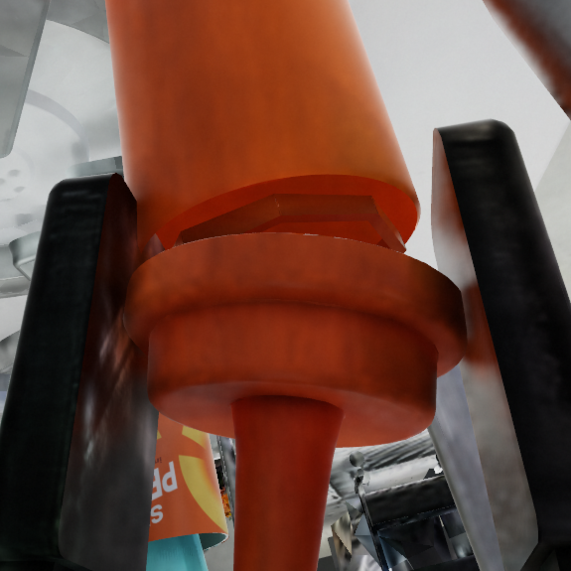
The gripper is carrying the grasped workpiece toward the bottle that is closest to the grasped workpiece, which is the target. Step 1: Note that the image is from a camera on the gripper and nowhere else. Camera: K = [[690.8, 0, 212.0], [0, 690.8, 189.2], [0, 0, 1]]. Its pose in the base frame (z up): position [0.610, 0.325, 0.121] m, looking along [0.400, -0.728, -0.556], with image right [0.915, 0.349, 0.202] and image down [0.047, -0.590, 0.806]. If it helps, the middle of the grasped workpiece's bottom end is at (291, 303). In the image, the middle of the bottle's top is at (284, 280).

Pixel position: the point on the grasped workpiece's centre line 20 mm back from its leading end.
(289, 507)

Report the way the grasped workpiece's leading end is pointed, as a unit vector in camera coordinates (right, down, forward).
[0.07, -0.84, 0.53]

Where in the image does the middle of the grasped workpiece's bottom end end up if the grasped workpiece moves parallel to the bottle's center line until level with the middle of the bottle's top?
(277, 258)

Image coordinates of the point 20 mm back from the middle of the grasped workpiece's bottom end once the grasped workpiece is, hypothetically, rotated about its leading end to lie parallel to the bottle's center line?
(349, 501)

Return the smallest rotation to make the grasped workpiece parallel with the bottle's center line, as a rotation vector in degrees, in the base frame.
[-8, 14, 0]

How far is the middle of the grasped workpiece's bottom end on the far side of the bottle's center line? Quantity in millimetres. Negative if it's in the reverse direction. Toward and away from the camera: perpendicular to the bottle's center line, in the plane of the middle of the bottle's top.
-6.0

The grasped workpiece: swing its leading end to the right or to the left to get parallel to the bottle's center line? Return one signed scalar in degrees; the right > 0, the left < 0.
-16

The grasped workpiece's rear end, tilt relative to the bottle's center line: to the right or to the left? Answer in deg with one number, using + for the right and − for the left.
-16

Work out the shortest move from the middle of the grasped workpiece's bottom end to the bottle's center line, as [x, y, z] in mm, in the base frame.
[3.3, -5.0, 0.0]

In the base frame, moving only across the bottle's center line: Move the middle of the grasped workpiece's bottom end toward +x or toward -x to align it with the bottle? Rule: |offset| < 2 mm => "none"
+x
